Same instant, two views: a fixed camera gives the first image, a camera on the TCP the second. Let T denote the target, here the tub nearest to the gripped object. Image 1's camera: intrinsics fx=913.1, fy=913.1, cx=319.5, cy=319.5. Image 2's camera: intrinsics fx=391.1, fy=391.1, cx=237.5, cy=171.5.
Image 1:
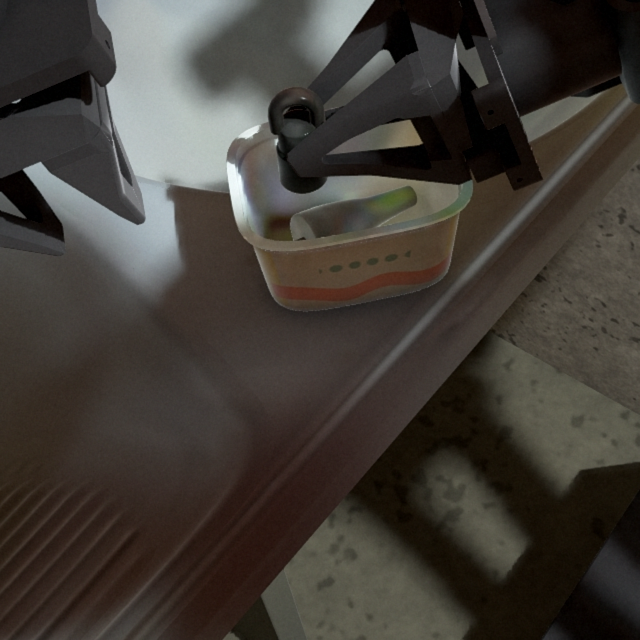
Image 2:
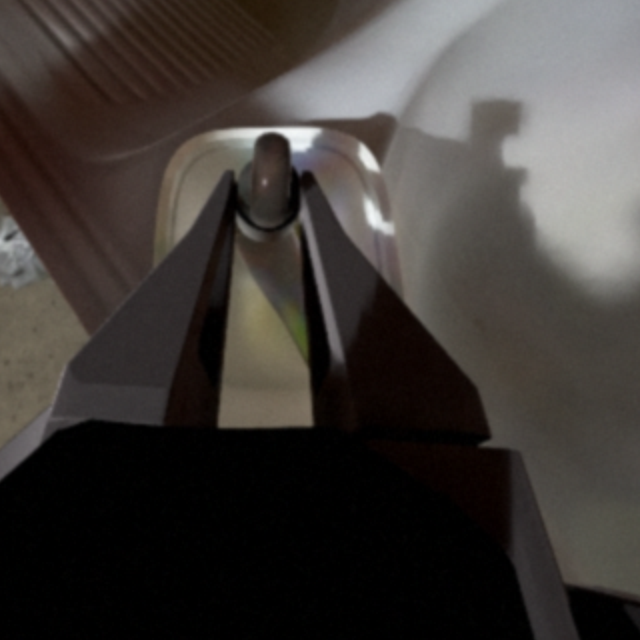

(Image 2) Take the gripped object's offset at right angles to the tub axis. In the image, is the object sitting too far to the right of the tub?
No

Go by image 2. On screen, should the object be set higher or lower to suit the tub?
lower

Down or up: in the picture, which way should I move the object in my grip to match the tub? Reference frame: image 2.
down
